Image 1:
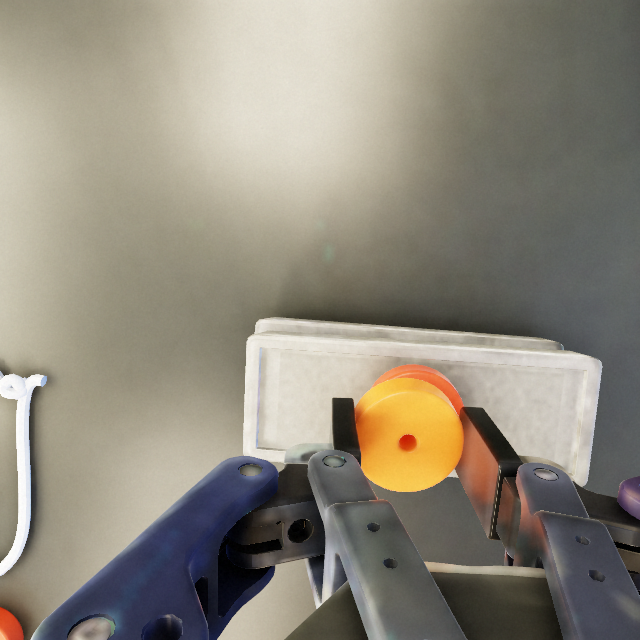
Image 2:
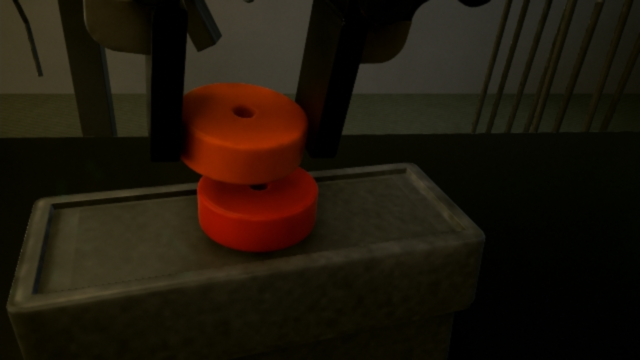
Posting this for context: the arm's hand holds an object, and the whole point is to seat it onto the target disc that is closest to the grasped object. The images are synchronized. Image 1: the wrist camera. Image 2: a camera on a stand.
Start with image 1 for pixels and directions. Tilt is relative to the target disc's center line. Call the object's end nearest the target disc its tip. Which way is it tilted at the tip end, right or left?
left
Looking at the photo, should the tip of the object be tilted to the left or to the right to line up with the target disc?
To the right.
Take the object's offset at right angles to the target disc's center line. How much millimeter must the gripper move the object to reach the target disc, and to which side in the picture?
4.5 mm to the right
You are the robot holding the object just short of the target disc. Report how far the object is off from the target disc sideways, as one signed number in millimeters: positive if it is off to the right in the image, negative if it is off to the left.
-4.5 mm
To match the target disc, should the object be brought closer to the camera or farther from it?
Farther
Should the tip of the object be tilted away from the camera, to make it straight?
Yes
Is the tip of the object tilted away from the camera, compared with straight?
No
